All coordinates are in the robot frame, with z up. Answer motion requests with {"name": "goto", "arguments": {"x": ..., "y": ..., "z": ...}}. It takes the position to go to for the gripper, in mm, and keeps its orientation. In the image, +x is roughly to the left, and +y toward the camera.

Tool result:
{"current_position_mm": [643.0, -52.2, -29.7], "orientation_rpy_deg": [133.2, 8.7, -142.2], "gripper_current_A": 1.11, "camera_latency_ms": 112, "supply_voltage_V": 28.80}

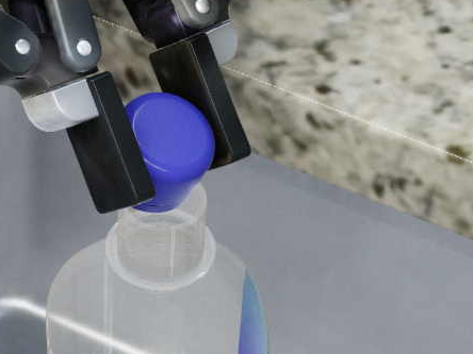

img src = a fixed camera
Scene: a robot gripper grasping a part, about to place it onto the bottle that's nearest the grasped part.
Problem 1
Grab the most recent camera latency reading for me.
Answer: 112 ms

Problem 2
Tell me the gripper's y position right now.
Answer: -52.2
